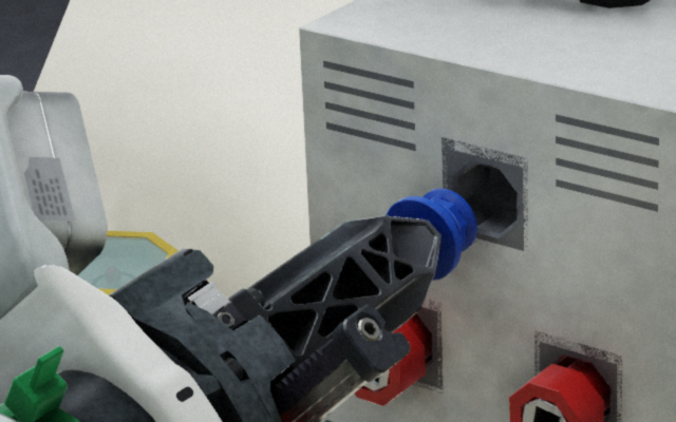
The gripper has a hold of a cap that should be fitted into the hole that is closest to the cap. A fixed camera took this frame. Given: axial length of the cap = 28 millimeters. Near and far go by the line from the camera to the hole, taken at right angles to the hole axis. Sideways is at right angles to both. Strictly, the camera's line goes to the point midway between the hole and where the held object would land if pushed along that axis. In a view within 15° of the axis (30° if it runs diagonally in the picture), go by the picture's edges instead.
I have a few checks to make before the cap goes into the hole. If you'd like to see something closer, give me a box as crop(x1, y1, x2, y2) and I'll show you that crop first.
crop(410, 130, 560, 280)
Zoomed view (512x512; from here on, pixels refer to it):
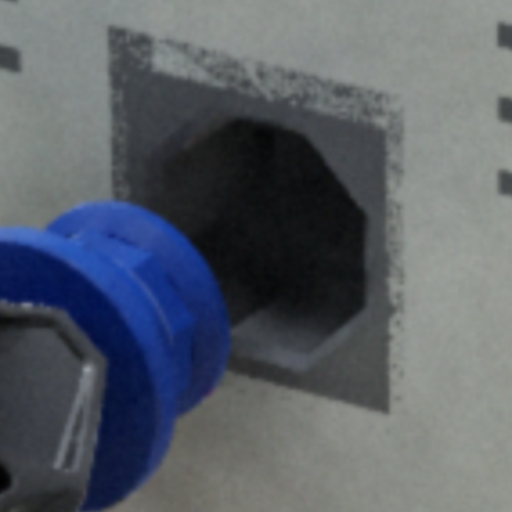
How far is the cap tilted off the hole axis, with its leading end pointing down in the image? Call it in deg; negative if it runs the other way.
-2
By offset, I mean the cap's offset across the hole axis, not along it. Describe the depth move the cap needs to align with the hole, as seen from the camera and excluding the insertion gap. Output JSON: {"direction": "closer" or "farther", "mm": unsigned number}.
{"direction": "closer", "mm": 6.3}
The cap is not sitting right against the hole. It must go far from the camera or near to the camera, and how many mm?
Near to the camera, by 6.3 mm.
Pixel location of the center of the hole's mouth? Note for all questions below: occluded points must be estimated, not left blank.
[257, 236]
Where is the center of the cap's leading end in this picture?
[146, 298]
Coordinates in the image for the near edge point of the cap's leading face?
[216, 254]
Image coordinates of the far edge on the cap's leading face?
[78, 341]
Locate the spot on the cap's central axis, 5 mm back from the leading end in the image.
[110, 323]
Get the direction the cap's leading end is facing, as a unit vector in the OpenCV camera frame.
[0.59, -0.39, 0.71]
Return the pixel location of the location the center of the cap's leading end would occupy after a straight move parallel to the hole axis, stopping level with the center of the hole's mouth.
[202, 263]
